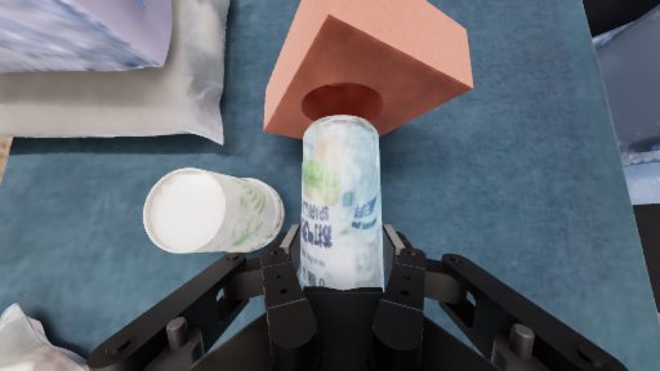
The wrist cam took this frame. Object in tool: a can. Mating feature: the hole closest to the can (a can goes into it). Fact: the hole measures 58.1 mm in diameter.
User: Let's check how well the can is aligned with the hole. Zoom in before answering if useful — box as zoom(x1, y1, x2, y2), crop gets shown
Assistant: zoom(140, 0, 500, 360)
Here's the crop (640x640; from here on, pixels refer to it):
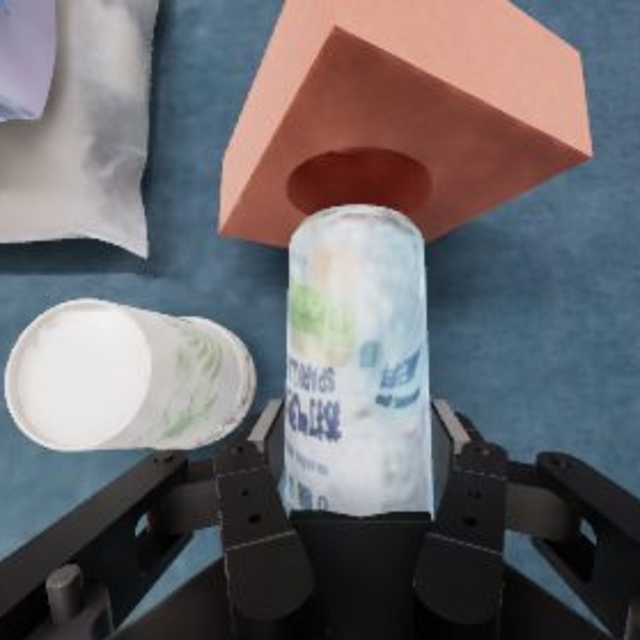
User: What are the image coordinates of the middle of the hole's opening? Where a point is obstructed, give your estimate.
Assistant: [358, 193]
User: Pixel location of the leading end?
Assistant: [356, 232]
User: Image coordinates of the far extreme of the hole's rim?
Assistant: [358, 225]
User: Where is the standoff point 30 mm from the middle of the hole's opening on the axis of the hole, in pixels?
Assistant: [358, 264]
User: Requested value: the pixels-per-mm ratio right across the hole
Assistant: 2.5
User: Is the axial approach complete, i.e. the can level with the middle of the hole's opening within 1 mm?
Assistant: No
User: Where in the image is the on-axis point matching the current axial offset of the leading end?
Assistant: [358, 222]
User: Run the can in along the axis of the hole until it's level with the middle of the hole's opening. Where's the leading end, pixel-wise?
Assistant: [356, 204]
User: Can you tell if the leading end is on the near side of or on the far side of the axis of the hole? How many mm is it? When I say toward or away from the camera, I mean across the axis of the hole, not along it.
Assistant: Far side, 8.7 mm
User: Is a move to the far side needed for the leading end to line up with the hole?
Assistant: No
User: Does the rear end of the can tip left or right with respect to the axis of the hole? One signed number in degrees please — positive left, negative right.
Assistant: 0
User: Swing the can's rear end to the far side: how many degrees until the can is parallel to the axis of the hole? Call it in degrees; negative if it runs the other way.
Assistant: 0
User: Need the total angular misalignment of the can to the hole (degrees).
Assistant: 0°
